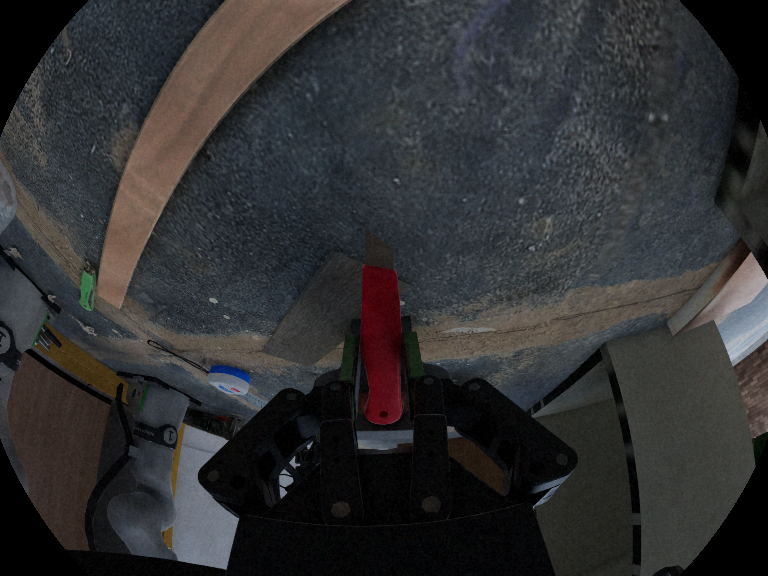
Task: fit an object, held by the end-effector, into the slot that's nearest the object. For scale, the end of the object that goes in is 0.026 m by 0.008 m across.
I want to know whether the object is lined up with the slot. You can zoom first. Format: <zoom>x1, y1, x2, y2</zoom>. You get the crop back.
<zoom>300, 270, 500, 470</zoom>
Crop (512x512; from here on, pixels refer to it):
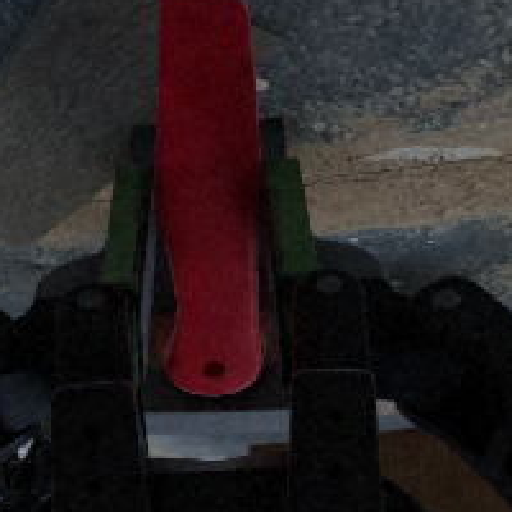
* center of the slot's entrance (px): (212, 340)
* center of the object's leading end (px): (214, 387)
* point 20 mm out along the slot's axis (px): (209, 321)
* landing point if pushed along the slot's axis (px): (214, 387)

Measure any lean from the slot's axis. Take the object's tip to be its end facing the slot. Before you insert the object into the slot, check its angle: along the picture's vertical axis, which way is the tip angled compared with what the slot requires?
Down

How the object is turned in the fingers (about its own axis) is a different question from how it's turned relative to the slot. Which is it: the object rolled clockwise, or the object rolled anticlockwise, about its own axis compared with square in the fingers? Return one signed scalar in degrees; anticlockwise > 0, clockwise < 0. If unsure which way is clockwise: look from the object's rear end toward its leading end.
0

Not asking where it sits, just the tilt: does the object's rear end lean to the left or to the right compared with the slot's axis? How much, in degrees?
0 deg

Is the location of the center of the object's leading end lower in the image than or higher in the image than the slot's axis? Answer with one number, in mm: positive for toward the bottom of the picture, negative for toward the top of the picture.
14.5

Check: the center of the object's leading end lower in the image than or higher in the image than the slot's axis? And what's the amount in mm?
lower, 14.5 mm

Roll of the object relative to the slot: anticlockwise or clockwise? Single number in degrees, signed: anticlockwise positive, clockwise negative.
1
